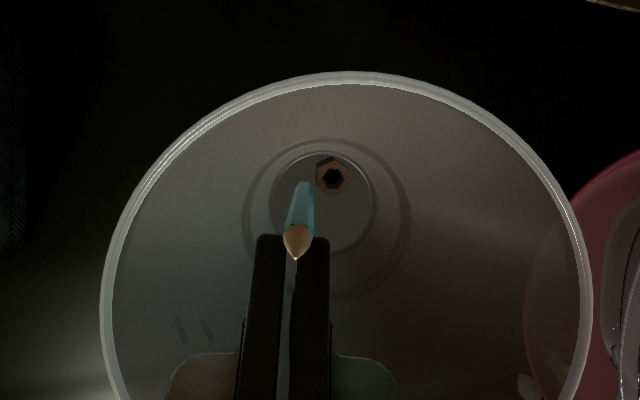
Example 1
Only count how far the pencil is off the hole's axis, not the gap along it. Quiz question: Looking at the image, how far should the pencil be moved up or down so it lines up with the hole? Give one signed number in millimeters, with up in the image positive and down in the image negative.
+1.2 mm
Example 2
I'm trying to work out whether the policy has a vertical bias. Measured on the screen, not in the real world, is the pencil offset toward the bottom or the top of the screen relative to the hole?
Bottom
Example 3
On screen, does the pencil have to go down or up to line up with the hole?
Up
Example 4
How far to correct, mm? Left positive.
-13.6 mm
